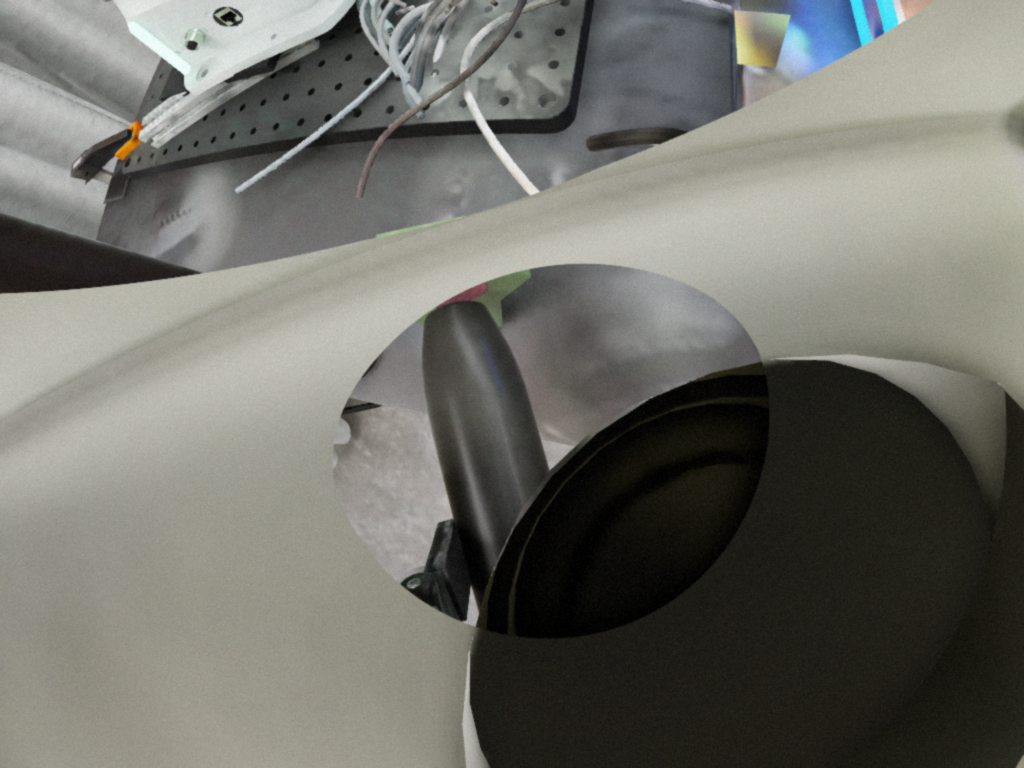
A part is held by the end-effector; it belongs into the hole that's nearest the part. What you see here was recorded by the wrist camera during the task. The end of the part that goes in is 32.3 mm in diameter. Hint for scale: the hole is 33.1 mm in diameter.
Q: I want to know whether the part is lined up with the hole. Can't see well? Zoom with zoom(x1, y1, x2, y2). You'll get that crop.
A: zoom(300, 170, 640, 510)
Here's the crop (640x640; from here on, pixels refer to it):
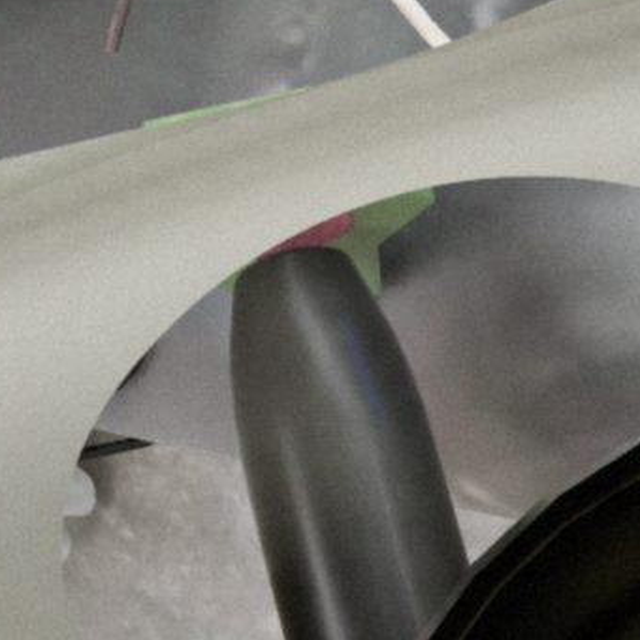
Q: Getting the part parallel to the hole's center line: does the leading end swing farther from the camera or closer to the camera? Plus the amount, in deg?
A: 3.8° closer
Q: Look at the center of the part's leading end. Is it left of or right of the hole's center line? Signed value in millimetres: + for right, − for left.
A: 2.7
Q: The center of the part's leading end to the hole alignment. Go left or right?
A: left
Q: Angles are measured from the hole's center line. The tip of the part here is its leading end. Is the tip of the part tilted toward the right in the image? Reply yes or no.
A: no
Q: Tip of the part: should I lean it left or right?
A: Right.
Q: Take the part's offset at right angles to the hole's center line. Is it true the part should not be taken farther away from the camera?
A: Yes
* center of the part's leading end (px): [290, 267]
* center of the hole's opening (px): [272, 232]
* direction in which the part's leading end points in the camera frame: [-0.26, -0.95, 0.19]
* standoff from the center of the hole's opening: 7.6 mm
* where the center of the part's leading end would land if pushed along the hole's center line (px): [285, 233]
